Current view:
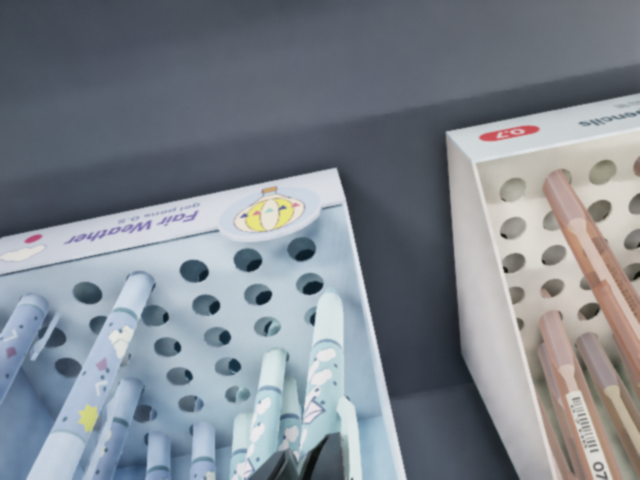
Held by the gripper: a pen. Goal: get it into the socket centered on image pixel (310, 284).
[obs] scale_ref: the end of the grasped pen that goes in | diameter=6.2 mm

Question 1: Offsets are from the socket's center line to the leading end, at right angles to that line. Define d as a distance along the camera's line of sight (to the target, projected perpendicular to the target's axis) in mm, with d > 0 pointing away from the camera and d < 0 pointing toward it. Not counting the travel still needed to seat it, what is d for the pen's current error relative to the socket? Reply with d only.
1.6

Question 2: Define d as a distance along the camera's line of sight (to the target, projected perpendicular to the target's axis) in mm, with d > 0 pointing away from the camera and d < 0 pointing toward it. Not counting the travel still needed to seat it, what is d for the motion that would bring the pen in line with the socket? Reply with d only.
-1.6

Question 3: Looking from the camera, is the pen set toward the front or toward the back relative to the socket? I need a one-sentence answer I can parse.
It is set toward the back.

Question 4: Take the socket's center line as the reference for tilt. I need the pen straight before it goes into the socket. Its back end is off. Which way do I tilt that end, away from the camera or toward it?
Away from the camera.

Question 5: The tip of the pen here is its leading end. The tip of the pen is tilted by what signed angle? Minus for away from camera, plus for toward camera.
-10°

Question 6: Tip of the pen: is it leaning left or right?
Right.

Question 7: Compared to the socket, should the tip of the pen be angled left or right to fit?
Left.

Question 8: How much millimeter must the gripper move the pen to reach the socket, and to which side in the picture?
8.2 mm to the left

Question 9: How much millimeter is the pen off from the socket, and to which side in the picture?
8.2 mm to the right

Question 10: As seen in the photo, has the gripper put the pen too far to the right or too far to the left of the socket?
It has put it too far to the right.
